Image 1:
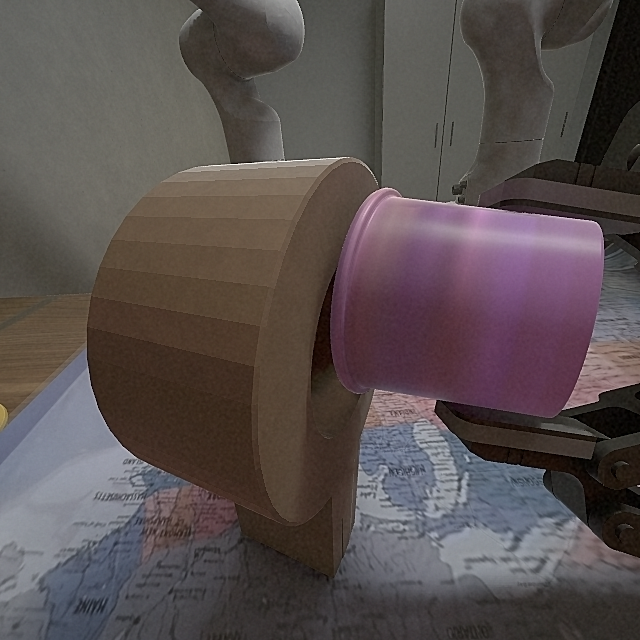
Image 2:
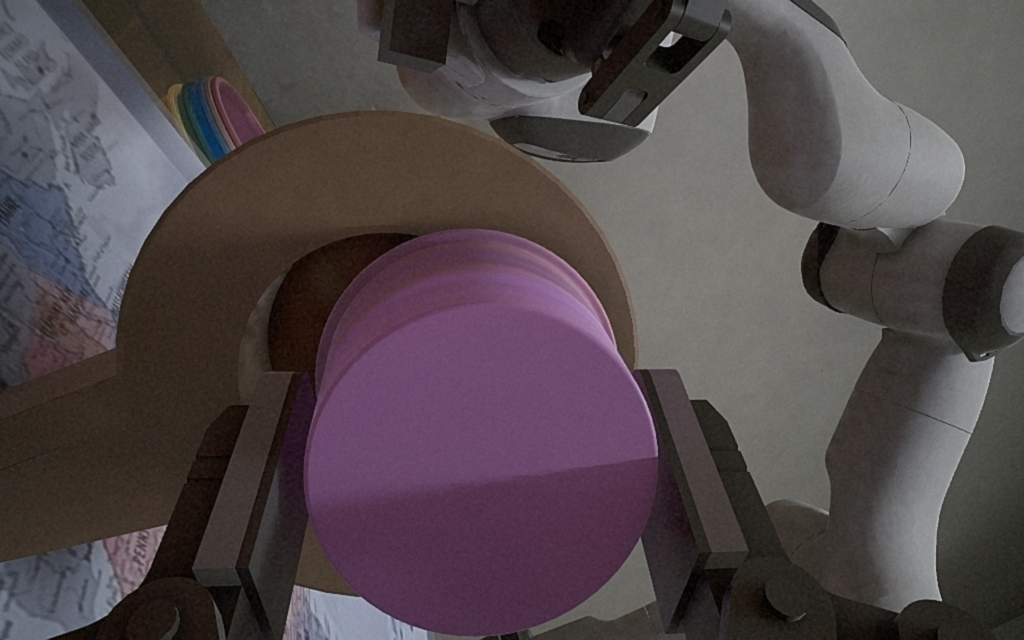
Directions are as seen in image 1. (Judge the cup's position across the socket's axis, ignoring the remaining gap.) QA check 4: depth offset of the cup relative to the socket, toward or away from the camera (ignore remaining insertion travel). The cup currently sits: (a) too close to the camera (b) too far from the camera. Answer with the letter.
a
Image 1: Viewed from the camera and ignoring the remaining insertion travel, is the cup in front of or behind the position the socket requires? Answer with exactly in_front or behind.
in_front
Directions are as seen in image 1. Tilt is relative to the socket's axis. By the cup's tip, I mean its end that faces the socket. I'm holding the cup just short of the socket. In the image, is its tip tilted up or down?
Up
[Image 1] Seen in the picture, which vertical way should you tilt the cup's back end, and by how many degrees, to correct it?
Up, 2°
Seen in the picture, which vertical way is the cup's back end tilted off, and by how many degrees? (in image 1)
Down, 2°
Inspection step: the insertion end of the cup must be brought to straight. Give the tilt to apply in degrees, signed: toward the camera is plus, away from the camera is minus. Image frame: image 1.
4°
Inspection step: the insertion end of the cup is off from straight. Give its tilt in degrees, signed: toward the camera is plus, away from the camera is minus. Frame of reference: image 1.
-4°
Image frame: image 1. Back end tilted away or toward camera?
toward
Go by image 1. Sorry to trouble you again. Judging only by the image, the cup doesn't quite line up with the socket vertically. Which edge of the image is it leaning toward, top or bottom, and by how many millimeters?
Top, 18 mm
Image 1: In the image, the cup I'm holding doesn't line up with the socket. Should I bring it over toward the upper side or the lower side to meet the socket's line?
lower
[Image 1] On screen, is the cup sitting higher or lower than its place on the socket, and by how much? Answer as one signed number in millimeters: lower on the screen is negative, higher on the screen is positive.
+18 mm
